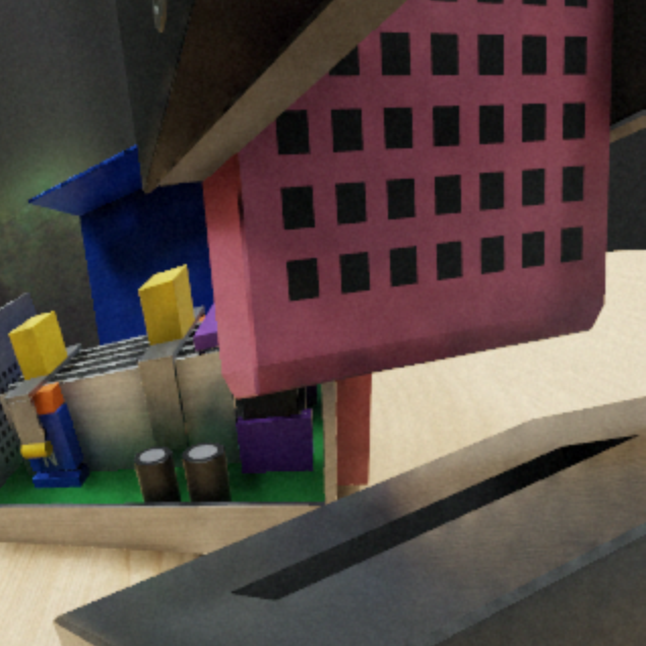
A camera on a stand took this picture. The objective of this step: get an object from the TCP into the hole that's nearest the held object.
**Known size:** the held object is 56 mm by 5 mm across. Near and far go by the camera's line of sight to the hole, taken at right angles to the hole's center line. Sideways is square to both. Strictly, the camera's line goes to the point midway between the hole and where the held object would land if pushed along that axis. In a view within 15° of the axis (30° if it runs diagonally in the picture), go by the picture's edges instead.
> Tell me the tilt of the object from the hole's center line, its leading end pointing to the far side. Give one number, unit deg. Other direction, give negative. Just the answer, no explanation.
+1
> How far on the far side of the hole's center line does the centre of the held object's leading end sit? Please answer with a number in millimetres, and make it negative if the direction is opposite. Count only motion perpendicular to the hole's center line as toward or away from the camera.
+3.4
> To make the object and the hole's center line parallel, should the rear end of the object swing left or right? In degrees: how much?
left, 14 deg
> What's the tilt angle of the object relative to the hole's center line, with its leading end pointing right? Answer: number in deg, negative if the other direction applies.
-14
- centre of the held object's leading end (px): (426, 362)
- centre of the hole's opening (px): (442, 510)
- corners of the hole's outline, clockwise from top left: (228, 593), (562, 446), (641, 434), (276, 600)
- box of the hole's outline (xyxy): [228, 434, 641, 600]
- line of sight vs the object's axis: 89 deg
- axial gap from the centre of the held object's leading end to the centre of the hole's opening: 17.9 mm
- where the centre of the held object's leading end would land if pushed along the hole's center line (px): (478, 497)
